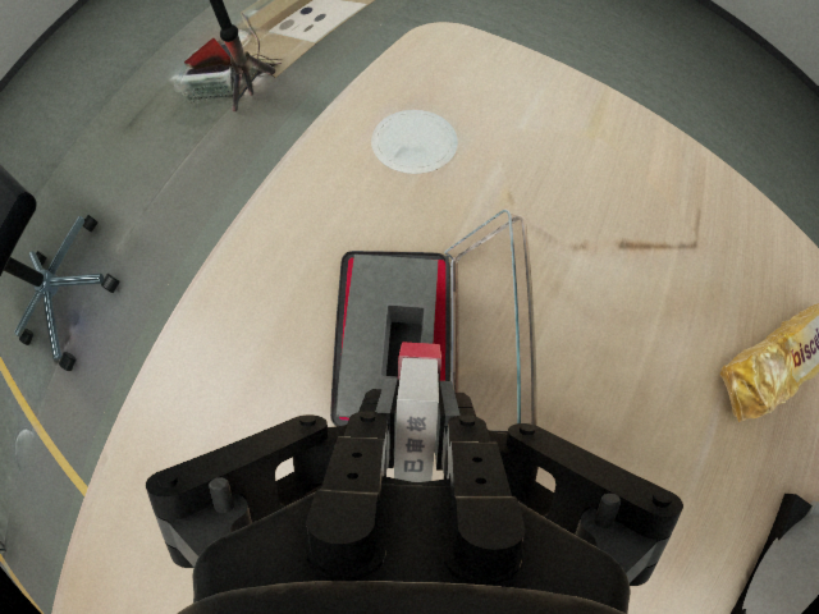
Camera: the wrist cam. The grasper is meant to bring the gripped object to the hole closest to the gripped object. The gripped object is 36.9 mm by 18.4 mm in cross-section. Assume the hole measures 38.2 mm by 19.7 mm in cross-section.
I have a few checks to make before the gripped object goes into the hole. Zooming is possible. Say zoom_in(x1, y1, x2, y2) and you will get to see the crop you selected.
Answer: zoom_in(270, 210, 560, 500)
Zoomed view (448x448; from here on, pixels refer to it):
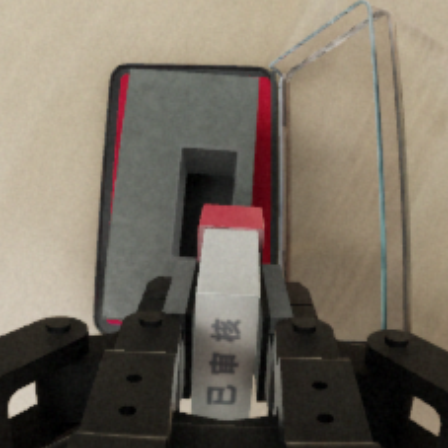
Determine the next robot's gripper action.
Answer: Swing the gripped object's upper end 2.5° right and 26.1° up in the image, pivoting on its lower end. Move the gripped object 7.8 mm left and 20.9 mm up in the image. Then slide it straight in.
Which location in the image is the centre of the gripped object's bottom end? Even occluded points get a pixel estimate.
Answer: [229, 260]
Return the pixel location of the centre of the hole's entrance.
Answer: [205, 202]
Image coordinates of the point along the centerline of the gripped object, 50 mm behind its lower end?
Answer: [225, 334]
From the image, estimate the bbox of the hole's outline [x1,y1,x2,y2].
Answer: [171, 147, 237, 260]
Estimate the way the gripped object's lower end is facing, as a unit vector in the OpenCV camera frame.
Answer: [0.04, -0.18, 0.98]
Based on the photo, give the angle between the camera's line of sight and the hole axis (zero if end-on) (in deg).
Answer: 10.8°
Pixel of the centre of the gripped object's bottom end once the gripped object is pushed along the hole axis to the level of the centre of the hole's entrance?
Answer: [228, 263]
